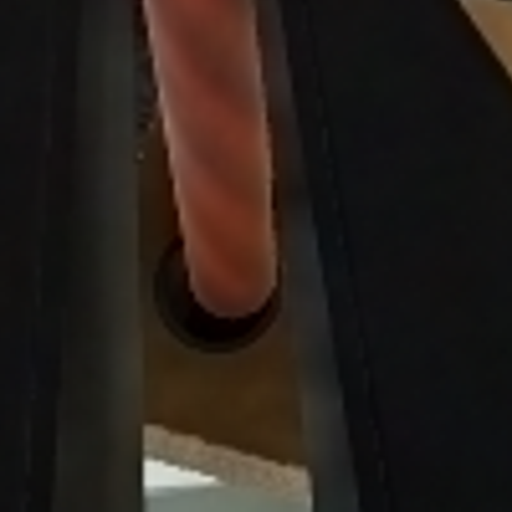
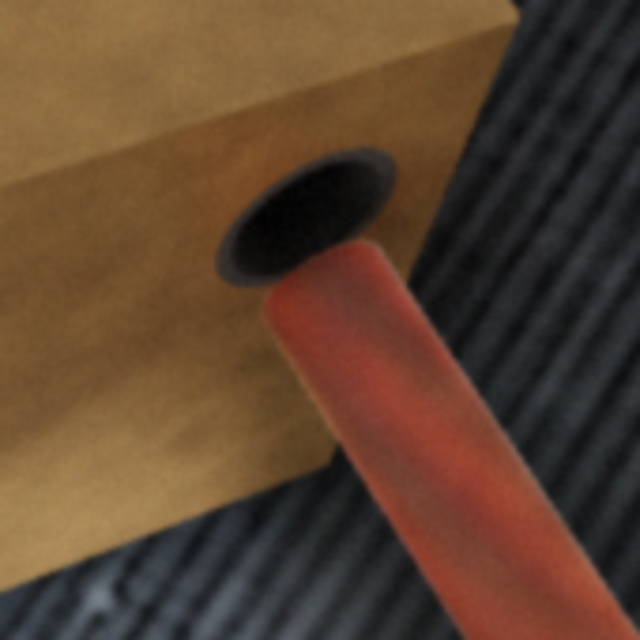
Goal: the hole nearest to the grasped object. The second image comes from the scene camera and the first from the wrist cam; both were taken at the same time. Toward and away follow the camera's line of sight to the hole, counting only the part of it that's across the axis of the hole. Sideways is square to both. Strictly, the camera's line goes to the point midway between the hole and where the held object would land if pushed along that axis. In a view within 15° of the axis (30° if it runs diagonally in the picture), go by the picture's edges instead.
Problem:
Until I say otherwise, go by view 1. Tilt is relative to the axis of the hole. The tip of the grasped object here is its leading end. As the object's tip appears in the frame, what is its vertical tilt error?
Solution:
Tip tilted down

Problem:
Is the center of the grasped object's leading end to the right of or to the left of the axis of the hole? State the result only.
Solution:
right

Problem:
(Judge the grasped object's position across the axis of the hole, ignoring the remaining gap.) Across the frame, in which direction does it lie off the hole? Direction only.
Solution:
right

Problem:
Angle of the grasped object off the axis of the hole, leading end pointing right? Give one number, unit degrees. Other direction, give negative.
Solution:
0.4

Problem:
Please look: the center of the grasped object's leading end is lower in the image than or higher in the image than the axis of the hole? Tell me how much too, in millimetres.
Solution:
0 mm
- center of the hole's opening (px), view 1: [218, 286]
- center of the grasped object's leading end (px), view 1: [232, 276]
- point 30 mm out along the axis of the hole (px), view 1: [207, 234]
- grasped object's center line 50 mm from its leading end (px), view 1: [213, 98]
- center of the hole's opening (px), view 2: [307, 219]
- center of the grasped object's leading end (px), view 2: [317, 278]
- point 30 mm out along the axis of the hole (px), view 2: [595, 630]
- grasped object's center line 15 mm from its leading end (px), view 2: [454, 488]
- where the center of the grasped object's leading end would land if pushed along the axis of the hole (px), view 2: [285, 233]
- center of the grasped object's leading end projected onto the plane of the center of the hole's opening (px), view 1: [233, 281]

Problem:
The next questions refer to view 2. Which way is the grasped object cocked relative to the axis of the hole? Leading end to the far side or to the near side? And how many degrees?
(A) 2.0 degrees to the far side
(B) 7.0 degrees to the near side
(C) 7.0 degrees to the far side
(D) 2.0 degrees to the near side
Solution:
B

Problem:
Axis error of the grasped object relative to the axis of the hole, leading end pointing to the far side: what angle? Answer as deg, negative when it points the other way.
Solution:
-7.0
